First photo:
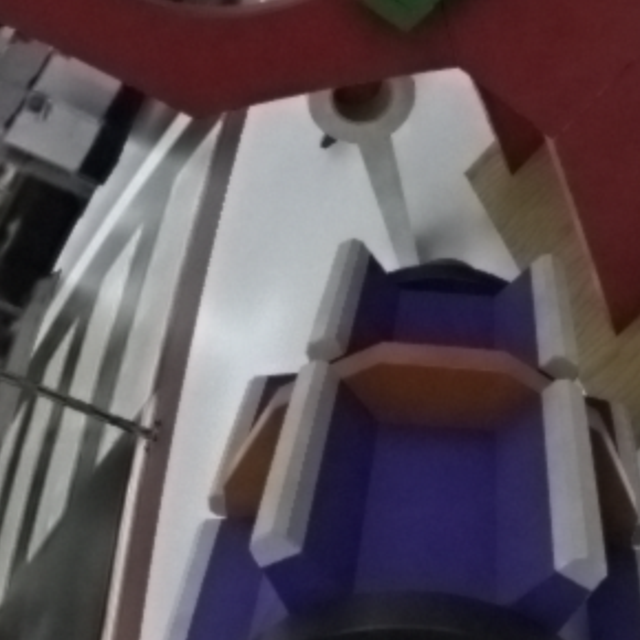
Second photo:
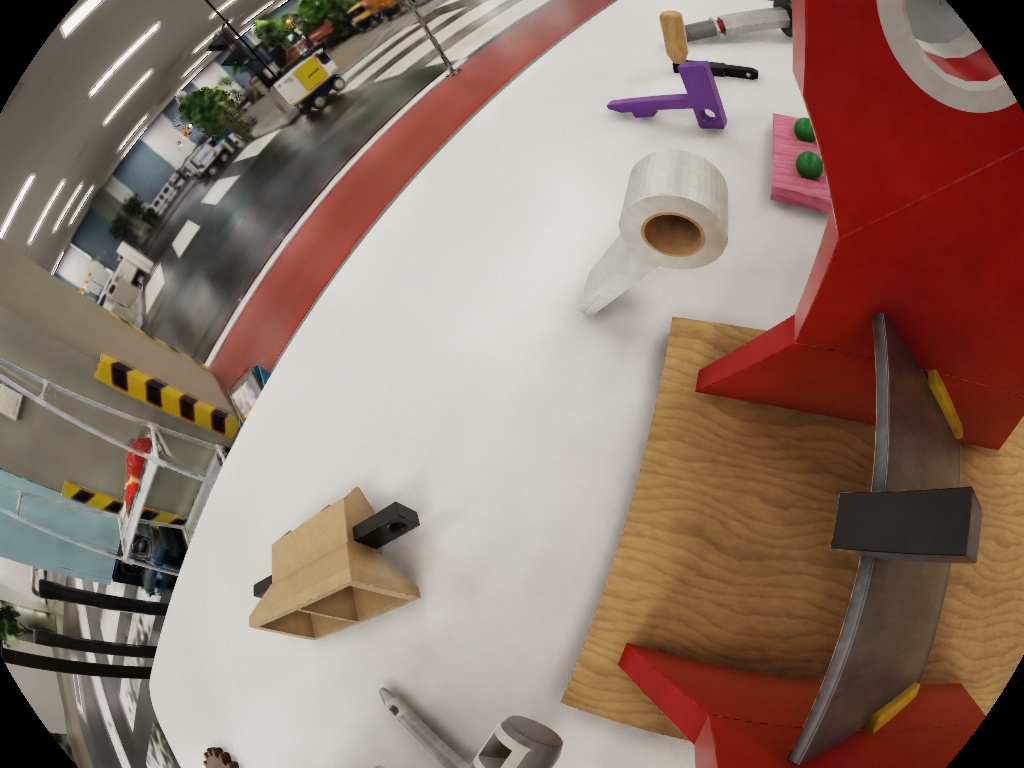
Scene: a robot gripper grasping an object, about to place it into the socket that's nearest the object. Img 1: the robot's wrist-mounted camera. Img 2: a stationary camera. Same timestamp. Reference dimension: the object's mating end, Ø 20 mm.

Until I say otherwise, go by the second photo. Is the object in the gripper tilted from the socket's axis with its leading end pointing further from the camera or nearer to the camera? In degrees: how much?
11° further

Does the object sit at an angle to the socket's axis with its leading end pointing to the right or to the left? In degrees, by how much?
8° right

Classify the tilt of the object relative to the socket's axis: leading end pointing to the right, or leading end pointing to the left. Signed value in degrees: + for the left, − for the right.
-8
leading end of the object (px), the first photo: [446, 291]
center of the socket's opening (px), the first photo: [361, 96]
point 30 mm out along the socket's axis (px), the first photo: [372, 120]
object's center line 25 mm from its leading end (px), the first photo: [442, 342]
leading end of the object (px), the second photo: [535, 730]
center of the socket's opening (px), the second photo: [672, 235]
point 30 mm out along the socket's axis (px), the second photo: [662, 306]
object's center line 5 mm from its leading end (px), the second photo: [527, 743]
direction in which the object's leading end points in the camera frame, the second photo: [0.47, -0.79, 0.39]
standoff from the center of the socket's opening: 159.8 mm
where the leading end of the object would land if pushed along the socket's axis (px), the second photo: [673, 234]
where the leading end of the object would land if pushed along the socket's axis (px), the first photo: [360, 95]
